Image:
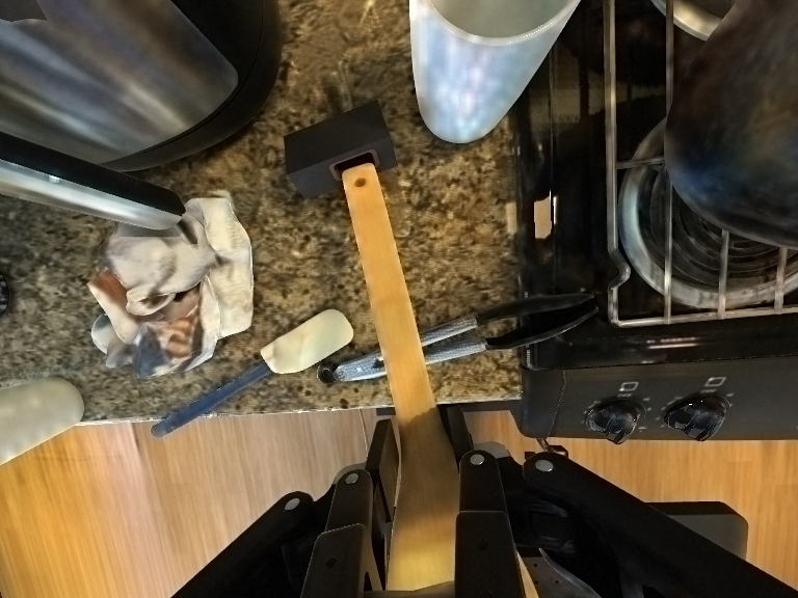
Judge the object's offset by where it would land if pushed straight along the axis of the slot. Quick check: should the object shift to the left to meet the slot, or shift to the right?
It should shift to the left.
